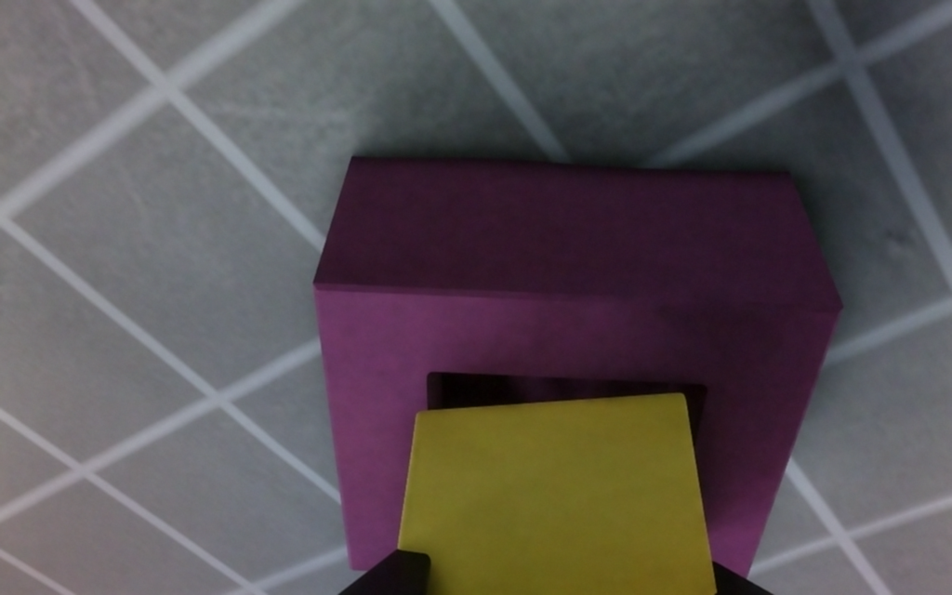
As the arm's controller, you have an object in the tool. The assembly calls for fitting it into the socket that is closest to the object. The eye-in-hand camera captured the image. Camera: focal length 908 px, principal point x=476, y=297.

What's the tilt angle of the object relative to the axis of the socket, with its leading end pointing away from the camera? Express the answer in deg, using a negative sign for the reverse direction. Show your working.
If it were straight, the object would be seen about 51° from end-on
It's seen about 54° from end-on
Its rear end leans 54 - 51 = 3° further from the camera, so its leading end points nearer to the camera
So: -3
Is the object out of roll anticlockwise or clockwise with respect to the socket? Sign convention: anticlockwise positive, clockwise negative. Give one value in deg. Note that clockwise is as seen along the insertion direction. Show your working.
Across its leading end, its midline runs from x=442, y=489 to x=691, y=475
Matched to the socket, that would run from x=439, y=476 to x=689, y=489
So it's rolled about 10° anticlockwise
So: +10
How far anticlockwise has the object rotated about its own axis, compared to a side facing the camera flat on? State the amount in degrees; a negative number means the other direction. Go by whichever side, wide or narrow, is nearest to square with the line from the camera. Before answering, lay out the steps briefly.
Across its leading end, its midline runs from x=442, y=489 to x=691, y=475
Square to the camera, that would run from x=440, y=482 to x=691, y=482
So it's rolled about 5° anticlockwise
So: +5
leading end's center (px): x=564, y=482
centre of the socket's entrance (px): x=558, y=472
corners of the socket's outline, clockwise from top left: x=426, y=371, x=713, y=384, x=669, y=556, x=431, y=543
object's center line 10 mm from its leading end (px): x=565, y=546
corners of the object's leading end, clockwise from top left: x=415, y=408, x=689, y=389, x=693, y=547, x=464, y=557
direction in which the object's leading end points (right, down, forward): [0.06, -0.67, 0.74]
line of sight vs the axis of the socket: 50°
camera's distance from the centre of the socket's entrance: 13.0 cm
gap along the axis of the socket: 2.0 mm
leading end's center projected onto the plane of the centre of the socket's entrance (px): x=564, y=471
